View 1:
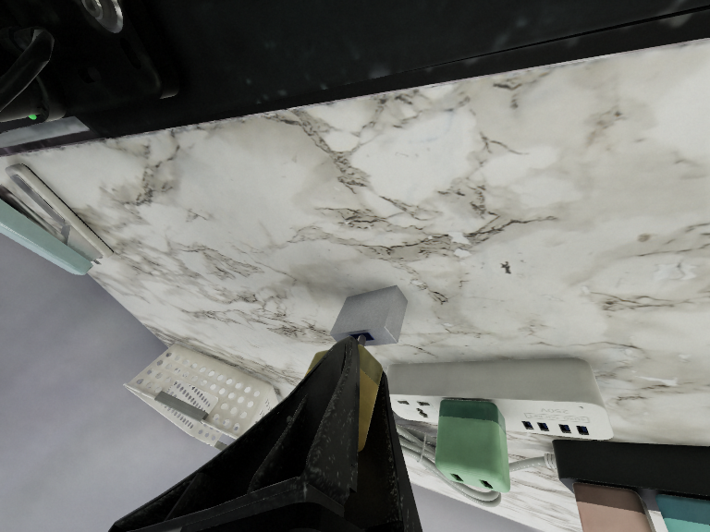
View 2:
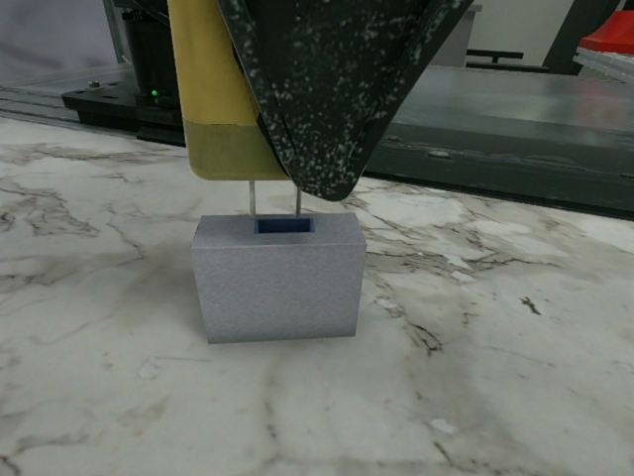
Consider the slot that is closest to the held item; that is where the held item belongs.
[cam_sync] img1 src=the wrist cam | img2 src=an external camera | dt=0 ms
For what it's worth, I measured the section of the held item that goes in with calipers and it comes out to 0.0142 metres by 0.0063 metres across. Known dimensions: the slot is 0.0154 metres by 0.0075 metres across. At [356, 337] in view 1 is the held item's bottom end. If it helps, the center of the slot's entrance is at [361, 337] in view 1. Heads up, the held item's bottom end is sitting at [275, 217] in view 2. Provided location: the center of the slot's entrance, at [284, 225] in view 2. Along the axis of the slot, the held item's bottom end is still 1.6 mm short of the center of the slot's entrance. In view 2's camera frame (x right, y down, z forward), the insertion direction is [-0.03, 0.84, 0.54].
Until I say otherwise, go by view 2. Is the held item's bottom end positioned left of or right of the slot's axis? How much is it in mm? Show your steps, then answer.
Leading end at [275, 217], slot at [284, 225]
Gap along the axis ≈ 1.6 mm
Pushed straight in, it lands at [275, 221]
Its miss has a component of 9.0 px left
Scale that way ≈ 3.44 px/mm
Offset = 9.0 / 3.44 = 2.6 mm
Answer: left, 2.6 mm

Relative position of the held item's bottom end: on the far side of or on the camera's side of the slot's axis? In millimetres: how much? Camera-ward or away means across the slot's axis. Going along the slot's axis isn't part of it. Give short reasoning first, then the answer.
View 2: leading end at [275, 217], slot at [284, 225]
View 1: leading end at [356, 337], slot at [361, 337]
Let g be the gap along the axis, d the offset away from view 2's camera, and s the offset to the right in view 2
s ≈ -2.6 mm
In view 2 it looks 2.5 mm out along the axis: 0.86 g + 0.52 d + 0.01 s = 2.5
In view 1 it looks 1.5 mm out along the axis: 0.86 g - 0.36 d - 0.37 s = 1.5
Solving: g = 1.6 mm, d = 2.3 mm
Answer: far side, 2.3 mm

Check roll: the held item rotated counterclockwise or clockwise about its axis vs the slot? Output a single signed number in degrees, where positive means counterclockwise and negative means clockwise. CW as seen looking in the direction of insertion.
4

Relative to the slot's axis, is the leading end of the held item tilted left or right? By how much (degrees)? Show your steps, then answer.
Leading end at [275, 217]
10 mm back along its center line: [275, 185]
If it were straight, that would be at [273, 185]
The difference has a component of 1.3 px right
At about 3.64 px/mm, that's 1.3 / 3.64 = 0.4 mm
Its tail end leans asin(0.4 / 10) = 2° that way, so its leading end points left
Answer: left, 2°
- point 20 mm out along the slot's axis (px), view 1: [352, 364]
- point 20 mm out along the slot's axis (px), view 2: [282, 159]
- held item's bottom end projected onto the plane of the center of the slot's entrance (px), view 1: [356, 335]

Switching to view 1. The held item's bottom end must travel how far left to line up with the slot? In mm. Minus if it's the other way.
-3.5
